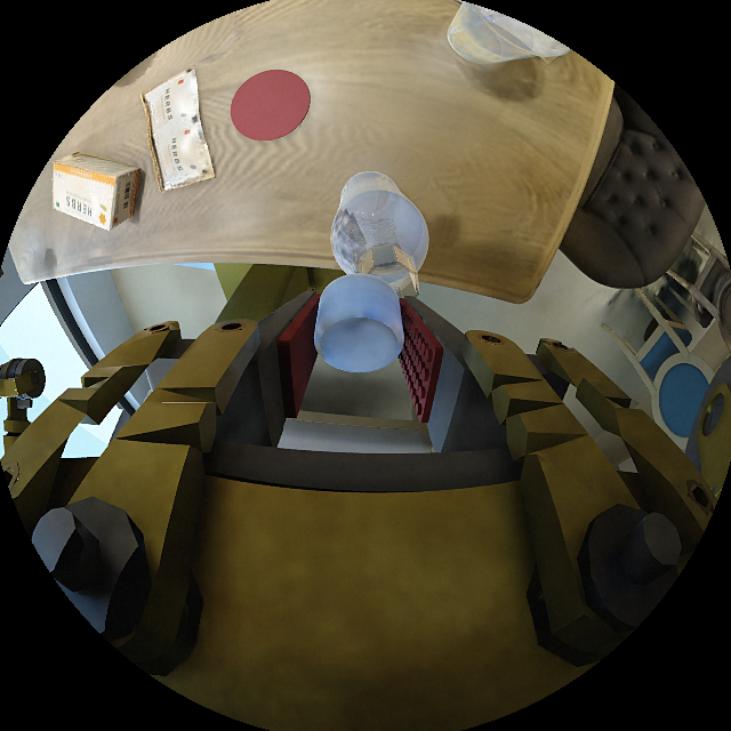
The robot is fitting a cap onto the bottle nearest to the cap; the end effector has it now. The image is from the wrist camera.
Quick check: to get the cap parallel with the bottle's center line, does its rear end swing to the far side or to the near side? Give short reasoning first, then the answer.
If it were straight, the cap would be seen about 35° from end-on
It's seen about 37° from end-on
Its rear end leans 37 - 35 = 2° to the far side, so its leading end points to the near side
Answer: near side
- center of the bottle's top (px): [390, 288]
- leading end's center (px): [359, 306]
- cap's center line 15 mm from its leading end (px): [359, 331]
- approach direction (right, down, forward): [-0.02, -0.74, 0.67]
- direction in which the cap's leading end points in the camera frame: [-0.01, -0.77, 0.64]
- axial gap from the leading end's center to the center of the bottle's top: 10.2 mm
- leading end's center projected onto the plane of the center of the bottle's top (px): [359, 293]
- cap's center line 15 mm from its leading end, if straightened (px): [359, 330]
